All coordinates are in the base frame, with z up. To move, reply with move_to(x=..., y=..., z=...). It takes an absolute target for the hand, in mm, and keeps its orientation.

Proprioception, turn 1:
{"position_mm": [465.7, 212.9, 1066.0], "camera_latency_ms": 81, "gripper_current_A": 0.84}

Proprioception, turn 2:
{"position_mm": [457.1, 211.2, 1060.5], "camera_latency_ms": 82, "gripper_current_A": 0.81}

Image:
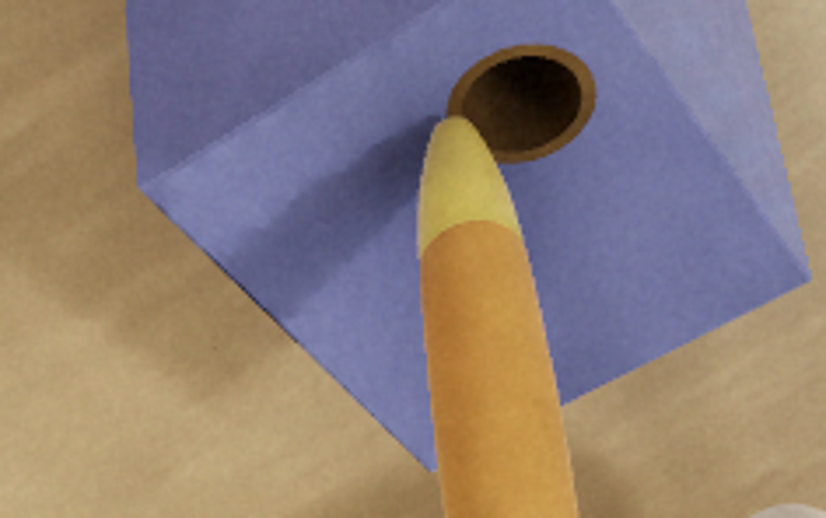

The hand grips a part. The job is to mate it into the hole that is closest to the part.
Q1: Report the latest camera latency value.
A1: 82 ms
